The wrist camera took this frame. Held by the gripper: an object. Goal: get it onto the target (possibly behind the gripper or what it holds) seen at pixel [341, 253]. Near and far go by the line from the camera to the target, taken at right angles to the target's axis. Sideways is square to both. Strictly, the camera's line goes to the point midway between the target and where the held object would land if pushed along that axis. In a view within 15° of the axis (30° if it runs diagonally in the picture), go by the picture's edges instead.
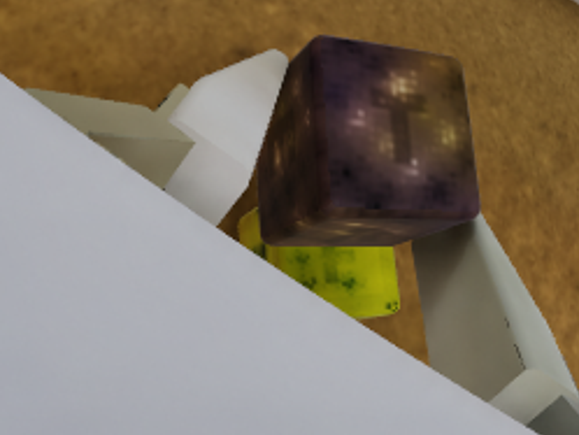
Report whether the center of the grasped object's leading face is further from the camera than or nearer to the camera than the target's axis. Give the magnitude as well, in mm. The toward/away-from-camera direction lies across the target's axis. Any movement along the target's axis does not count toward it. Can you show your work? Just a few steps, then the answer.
Leading end at x=324, y=173, target at x=341, y=253
Gap along the axis ≈ 26.0 mm
Pushed straight on, it lands at x=284, y=197
Its miss has a component of 28.0 px nearer to the camera
Scale that way ≈ 3.22 px/mm
Offset = 28.0 / 3.22 = 8.7 mm
So: 8.7 mm nearer
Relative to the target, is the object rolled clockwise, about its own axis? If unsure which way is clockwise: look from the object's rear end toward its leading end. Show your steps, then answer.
Across its leading end, its midline runs from x=320, y=103 to x=329, y=247
Matched to the target, that would run from x=317, y=103 to x=332, y=247
So it's rolled about 2° clockwise
So: Yes
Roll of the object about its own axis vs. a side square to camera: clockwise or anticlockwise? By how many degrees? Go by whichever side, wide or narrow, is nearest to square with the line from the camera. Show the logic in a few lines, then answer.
Across its leading end, its midline runs from x=320, y=103 to x=329, y=247
Square to the camera, that would run from x=285, y=110 to x=363, y=236
So it's rolled about 31° clockwise
So: 31° clockwise
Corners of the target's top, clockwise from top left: x=277, y=193, x=387, y=192, x=402, y=310, x=290, y=321
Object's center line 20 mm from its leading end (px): x=363, y=149
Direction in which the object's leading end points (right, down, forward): [-0.48, 0.22, 0.85]
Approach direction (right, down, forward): [-0.48, 0.22, 0.85]
